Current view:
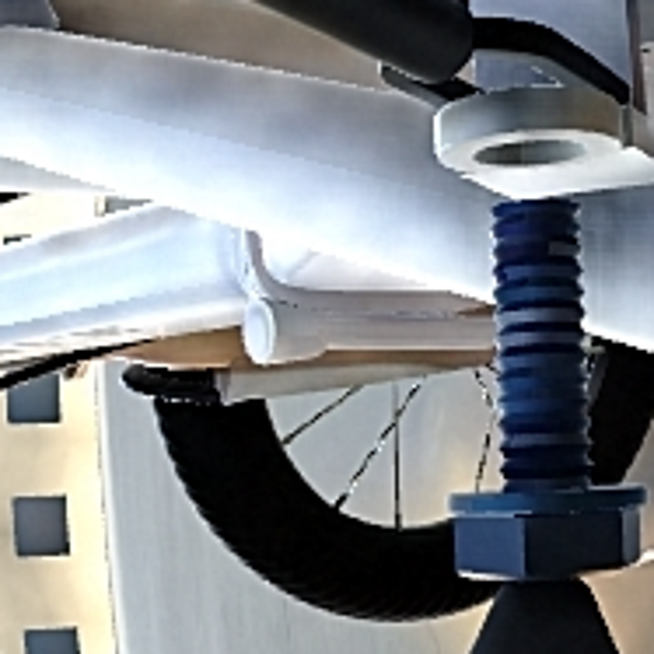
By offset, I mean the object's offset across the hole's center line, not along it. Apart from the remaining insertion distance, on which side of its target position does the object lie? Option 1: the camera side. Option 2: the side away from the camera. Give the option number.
1
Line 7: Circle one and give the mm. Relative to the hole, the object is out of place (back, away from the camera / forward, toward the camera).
Forward, toward the camera, 3 mm
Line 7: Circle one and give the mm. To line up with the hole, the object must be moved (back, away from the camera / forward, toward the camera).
Back, away from the camera, 3 mm
